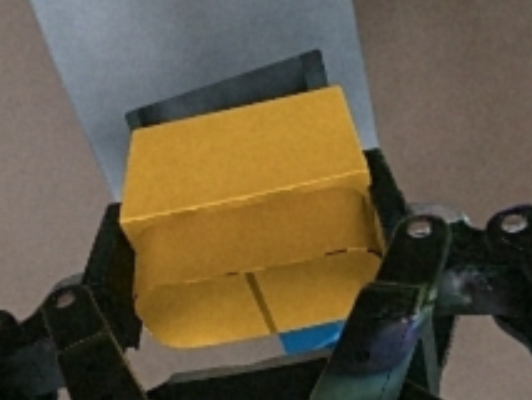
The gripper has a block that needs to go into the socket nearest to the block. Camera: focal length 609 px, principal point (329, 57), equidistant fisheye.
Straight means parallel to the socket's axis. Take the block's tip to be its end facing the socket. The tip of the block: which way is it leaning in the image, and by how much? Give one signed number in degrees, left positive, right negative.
-12°
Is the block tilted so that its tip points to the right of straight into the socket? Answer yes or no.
yes
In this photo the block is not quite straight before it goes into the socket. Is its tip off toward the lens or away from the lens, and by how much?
Toward the lens, 6°
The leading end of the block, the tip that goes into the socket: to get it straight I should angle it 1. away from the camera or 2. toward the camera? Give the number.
1
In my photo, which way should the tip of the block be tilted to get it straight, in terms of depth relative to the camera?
Away from the camera
